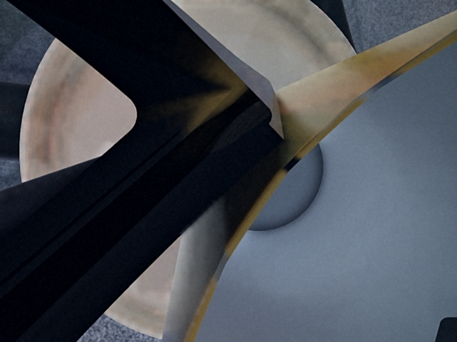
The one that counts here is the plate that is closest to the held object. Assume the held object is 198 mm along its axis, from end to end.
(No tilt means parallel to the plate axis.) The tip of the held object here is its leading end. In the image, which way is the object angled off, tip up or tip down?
Tip up
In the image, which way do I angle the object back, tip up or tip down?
Tip down
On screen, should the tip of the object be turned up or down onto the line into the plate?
down
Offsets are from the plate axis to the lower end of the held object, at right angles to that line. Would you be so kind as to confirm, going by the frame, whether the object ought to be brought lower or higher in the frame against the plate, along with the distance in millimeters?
Higher, 8.6 mm
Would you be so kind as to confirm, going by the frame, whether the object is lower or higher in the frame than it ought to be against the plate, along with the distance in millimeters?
Lower, 8.6 mm
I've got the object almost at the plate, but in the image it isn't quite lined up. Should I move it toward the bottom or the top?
top
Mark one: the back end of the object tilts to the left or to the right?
left
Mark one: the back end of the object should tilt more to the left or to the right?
right
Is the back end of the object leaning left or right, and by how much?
Left, 6.5°
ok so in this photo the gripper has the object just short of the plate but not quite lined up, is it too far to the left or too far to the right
too far to the right
